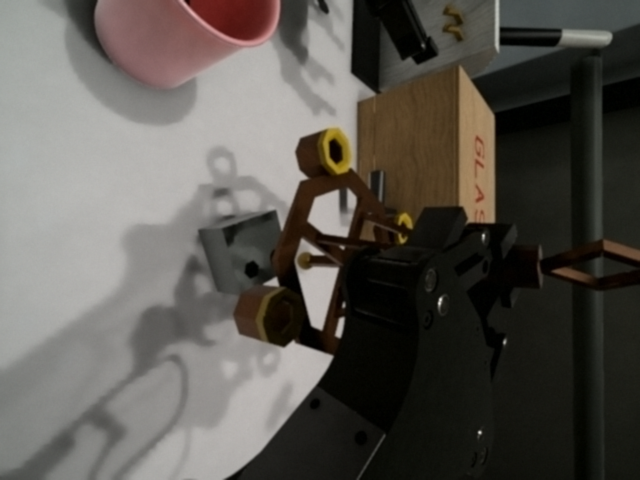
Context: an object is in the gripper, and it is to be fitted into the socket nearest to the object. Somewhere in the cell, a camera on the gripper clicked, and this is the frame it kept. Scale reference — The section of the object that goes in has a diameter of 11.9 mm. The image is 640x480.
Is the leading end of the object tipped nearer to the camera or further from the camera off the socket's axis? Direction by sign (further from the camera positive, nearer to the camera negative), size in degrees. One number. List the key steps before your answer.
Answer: Leading end at [299, 260]
50 mm back along its center line: [363, 262]
If it were straight, that would be at [362, 264]
The difference has a component of 0.5 px further from the camera
At about 0.97 px/mm, that's 0.5 / 0.97 = 0.5 mm
Its back end leans asin(0.5 / 50) = 1° that way, so its leading end points nearer to the camera
So: -1
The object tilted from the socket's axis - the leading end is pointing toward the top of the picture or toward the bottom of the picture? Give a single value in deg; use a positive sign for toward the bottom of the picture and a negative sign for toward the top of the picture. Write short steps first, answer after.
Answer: Leading end at [299, 260]
50 mm back along its center line: [363, 262]
If it were straight, that would be at [362, 264]
The difference has a component of 1.9 px toward the top of the picture
At about 1.78 px/mm, that's 1.9 / 1.78 = 1.1 mm
Its back end leans asin(1.1 / 50) = 1° that way, so its leading end points toward the bottom of the picture
So: 1
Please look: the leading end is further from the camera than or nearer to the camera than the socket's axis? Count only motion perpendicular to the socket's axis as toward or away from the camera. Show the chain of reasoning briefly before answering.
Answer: Leading end at [299, 260], socket at [276, 257]
Gap along the axis ≈ 26.9 mm
Pushed straight in, it lands at [273, 259]
Its miss has a component of 3.3 px nearer to the camera
Scale that way ≈ 1.05 px/mm
Offset = 3.3 / 1.05 = 3.1 mm
So: nearer
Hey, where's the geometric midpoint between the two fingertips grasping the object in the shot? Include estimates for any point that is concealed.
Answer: [495, 253]
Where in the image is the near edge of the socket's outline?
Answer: [269, 256]
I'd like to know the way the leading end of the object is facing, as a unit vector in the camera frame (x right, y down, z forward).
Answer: [-0.76, 0.03, 0.65]
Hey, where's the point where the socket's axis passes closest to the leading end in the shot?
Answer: [303, 258]
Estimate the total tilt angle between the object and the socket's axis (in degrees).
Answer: 1
